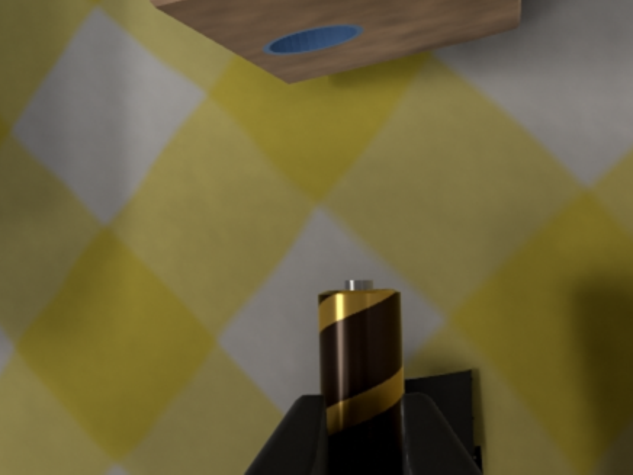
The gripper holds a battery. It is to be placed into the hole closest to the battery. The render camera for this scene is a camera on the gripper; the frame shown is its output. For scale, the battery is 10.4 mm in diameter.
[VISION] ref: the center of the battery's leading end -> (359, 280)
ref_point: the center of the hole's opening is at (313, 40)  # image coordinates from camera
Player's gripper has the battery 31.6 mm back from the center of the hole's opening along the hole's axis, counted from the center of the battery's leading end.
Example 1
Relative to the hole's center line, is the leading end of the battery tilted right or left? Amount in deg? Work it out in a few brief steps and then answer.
Leading end at (359, 280)
20 mm back along its center line: (363, 445)
If it were straight, that would be at (392, 441)
The difference has a component of 29.3 px left
At about 8.16 px/mm, that's 29.3 / 8.16 = 3.6 mm
Its rear end leans asin(3.6 / 20) = 10° that way, so its leading end points right
=> 10° right

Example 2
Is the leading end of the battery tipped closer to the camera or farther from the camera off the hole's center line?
farther

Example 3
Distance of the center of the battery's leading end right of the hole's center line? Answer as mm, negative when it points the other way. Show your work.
Leading end at (359, 280), hole at (313, 40)
Gap along the axis ≈ 31.6 mm
Pushed straight in, it lands at (308, 38)
Its miss has a component of 4.3 px left
Scale that way ≈ 7.67 px/mm
Offset = 4.3 / 7.67 = 0.6 mm
=> -0.6

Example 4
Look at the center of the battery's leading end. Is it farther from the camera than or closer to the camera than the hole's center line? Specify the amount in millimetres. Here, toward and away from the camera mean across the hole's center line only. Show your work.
Leading end at (359, 280), hole at (313, 40)
Gap along the axis ≈ 31.6 mm
Pushed straight in, it lands at (308, 38)
Its miss has a component of 3.0 px closer to the camera
Scale that way ≈ 1.68 px/mm
Offset = 3.0 / 1.68 = 1.8 mm
=> 1.8 mm closer

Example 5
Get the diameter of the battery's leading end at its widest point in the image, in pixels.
79

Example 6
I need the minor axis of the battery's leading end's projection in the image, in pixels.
1

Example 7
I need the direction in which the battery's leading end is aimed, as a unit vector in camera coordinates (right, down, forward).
[-0.03, -0.99, 0.16]

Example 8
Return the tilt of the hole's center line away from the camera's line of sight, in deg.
78
